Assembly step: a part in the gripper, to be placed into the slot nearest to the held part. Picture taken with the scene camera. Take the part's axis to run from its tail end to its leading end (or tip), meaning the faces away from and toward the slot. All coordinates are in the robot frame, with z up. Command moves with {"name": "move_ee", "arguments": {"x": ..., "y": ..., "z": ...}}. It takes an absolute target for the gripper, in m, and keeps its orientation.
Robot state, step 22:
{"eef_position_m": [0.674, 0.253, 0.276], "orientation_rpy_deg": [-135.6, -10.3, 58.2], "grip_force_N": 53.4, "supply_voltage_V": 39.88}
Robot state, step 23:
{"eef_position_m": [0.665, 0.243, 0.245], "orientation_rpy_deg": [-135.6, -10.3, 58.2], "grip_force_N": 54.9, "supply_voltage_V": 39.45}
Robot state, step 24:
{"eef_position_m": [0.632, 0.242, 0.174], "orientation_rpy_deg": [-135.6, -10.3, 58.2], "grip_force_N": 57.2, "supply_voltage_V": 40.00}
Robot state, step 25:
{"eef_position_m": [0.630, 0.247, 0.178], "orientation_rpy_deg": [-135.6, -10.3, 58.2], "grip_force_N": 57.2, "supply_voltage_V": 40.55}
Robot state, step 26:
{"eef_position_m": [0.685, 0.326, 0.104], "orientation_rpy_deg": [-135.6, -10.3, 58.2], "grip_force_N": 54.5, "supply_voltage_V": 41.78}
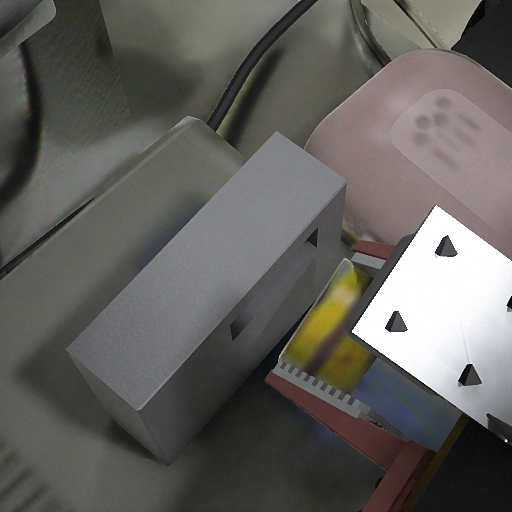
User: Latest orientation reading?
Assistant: [-135.6, -10.3, 58.2]
